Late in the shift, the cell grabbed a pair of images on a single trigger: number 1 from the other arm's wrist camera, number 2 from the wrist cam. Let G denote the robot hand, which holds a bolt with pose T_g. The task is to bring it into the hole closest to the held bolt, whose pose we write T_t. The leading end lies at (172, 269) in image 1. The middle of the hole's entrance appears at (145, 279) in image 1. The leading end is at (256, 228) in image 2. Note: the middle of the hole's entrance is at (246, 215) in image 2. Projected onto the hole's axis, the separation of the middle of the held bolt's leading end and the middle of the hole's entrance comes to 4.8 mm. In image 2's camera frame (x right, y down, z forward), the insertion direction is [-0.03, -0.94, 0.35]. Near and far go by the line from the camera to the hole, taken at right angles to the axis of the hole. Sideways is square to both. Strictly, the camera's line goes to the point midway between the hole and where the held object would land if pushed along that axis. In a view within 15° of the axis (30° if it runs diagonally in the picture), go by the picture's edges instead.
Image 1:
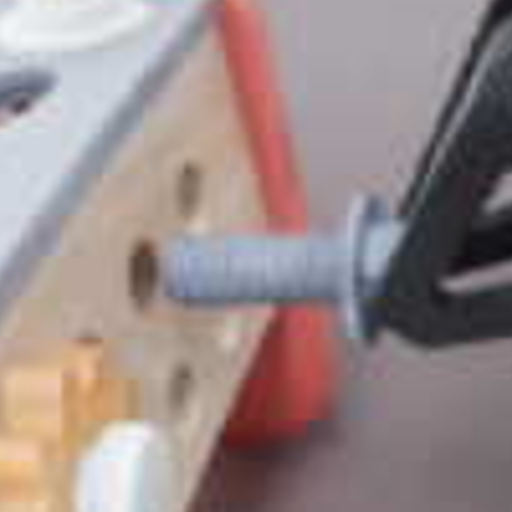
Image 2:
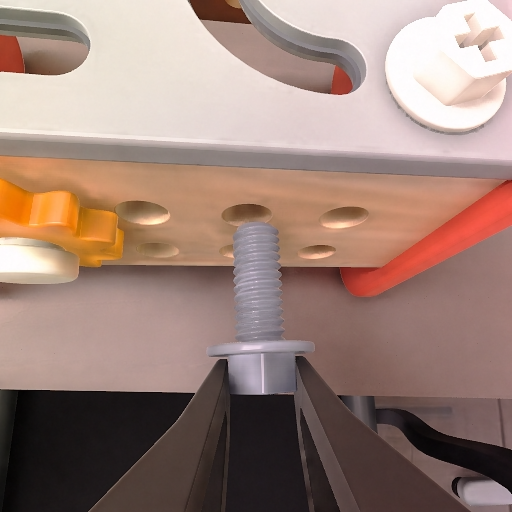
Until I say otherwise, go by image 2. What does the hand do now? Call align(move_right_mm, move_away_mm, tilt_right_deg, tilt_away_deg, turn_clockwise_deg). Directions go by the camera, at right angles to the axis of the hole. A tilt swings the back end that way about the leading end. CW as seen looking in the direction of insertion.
align(-3.3, -0.7, 0, -2, 0)

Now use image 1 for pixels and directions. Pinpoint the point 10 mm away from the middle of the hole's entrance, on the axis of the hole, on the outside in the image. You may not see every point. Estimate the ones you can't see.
(191, 275)

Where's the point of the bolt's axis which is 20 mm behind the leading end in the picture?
(268, 267)

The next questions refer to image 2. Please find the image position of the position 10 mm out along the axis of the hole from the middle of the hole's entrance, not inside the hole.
(247, 242)

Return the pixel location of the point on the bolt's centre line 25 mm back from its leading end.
(260, 301)

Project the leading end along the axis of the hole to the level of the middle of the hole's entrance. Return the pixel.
(256, 216)

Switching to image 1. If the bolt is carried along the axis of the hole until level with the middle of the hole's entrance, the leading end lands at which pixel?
(150, 271)

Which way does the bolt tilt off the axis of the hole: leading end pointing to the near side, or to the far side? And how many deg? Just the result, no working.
1.9° to the near side

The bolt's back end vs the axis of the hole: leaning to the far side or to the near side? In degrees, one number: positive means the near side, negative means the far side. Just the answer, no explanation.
-1.9
